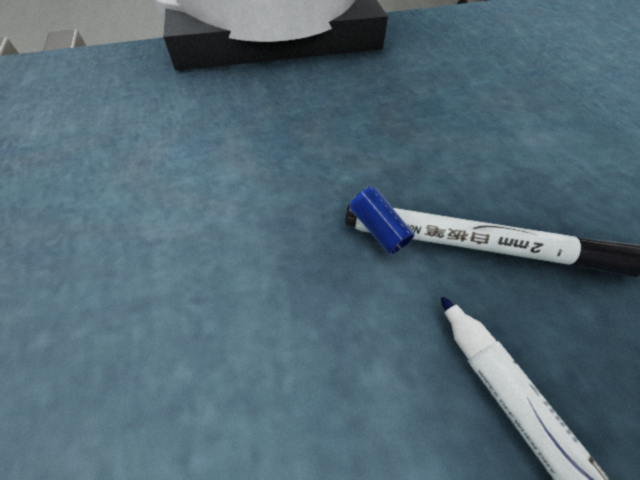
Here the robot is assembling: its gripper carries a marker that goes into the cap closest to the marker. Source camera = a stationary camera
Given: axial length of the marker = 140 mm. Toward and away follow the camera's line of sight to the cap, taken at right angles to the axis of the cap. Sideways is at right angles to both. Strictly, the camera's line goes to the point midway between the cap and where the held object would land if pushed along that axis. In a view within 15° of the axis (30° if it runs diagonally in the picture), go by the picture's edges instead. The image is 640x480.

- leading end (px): (442, 297)
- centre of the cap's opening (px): (402, 244)
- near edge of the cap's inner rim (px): (400, 242)
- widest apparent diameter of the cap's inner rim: 28 px
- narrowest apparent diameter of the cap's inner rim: 6 px
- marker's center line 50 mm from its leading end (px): (528, 410)
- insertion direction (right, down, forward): [-0.56, -0.75, 0.36]
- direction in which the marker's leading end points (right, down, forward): [-0.44, -0.74, 0.51]
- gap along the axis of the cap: 29.0 mm
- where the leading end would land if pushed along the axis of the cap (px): (399, 247)
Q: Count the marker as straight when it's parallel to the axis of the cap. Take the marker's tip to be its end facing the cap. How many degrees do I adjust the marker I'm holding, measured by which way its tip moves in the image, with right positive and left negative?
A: -3°
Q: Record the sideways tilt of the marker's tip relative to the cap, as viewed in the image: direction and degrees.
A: Right, 3°
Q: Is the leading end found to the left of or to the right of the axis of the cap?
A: left
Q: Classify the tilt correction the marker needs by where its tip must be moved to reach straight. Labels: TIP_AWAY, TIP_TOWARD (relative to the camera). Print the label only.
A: TIP_TOWARD
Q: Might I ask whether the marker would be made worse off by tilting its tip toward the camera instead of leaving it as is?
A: No
